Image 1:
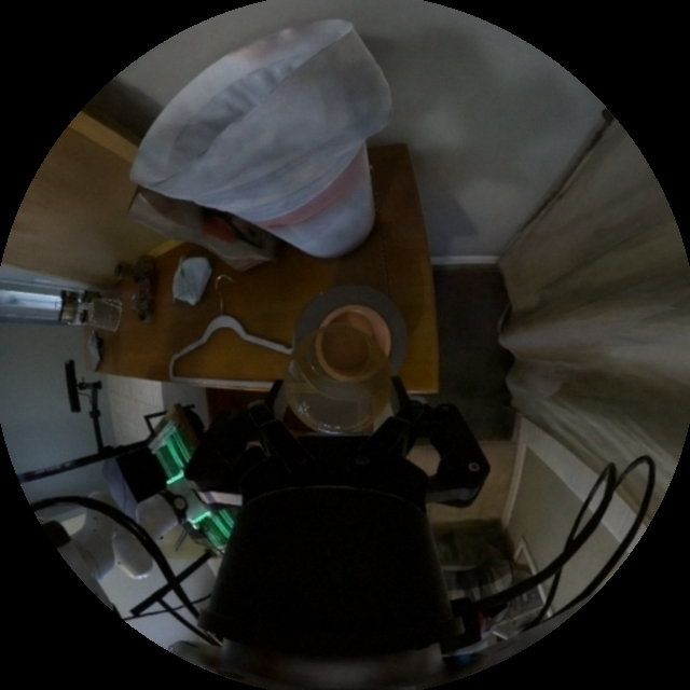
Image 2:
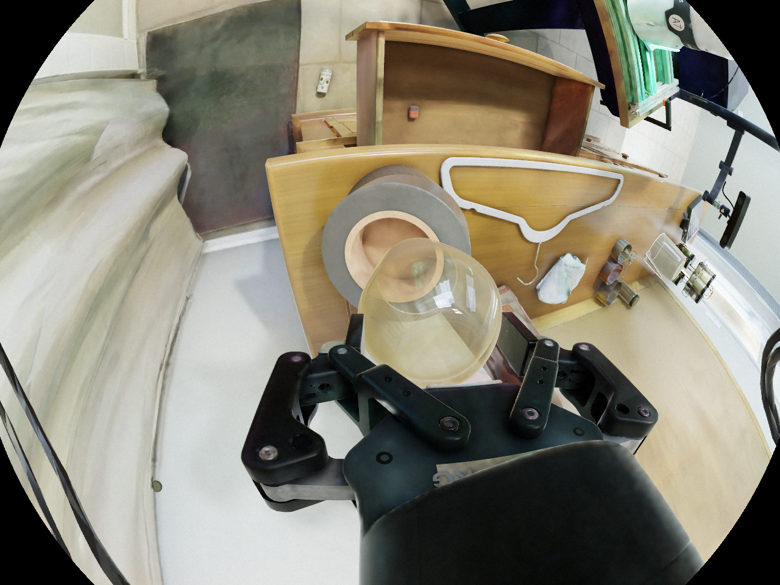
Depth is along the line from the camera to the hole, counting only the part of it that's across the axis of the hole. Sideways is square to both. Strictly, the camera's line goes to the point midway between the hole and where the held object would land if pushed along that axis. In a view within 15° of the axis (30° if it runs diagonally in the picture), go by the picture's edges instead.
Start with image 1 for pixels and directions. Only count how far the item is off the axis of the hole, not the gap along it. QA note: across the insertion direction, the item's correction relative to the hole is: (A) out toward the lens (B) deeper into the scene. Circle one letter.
B

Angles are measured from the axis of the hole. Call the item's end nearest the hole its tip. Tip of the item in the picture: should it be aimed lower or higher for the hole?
lower

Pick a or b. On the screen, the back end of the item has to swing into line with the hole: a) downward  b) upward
b

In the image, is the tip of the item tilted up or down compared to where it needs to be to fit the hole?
up

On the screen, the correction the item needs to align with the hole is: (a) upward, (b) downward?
(a) upward

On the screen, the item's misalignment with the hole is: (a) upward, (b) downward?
(b) downward

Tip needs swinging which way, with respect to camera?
Toward the camera.

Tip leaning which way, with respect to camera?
Away from the camera.

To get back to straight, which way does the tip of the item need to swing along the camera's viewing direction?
Toward the camera
